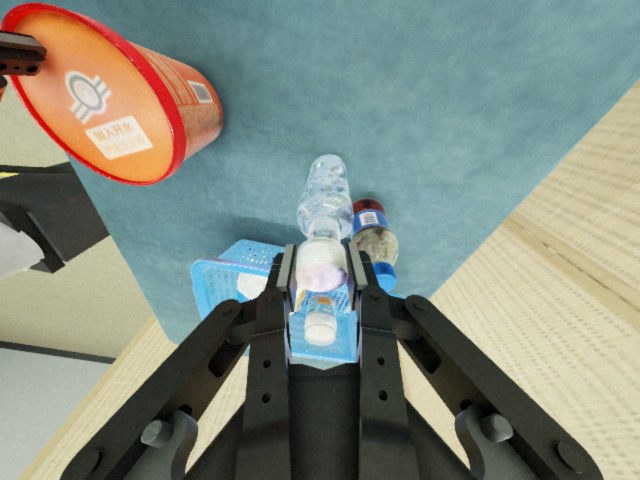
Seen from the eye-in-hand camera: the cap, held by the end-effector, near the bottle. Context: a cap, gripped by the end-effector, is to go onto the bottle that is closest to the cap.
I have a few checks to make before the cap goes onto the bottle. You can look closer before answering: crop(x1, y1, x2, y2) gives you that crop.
crop(260, 180, 380, 300)
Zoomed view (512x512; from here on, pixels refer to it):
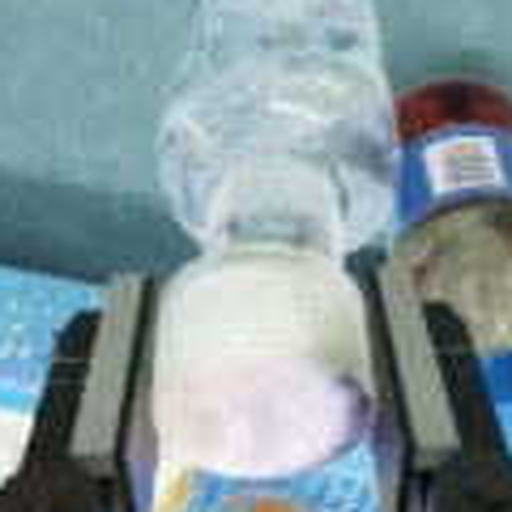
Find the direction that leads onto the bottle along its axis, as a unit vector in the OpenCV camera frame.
[0.06, -0.60, 0.80]
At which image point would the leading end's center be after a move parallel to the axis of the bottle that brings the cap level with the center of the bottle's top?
(268, 222)
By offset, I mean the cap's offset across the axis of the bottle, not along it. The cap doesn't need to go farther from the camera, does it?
Yes, it does.
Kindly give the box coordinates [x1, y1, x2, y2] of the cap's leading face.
[157, 242, 364, 378]
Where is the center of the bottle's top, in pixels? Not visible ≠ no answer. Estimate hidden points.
(271, 260)
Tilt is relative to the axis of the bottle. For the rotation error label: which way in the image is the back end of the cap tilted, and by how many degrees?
Right, 5°
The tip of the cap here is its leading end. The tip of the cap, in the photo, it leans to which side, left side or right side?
left
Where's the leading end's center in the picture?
(261, 316)
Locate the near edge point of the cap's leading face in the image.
(267, 241)
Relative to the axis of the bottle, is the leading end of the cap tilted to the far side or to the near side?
Near side
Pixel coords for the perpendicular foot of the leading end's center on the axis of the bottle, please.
(265, 355)
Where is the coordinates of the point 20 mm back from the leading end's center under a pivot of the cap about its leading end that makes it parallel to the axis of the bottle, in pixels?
(253, 412)
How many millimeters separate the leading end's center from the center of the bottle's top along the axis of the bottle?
25.9 mm
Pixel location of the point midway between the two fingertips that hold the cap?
(262, 342)
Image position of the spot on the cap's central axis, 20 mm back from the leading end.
(264, 424)
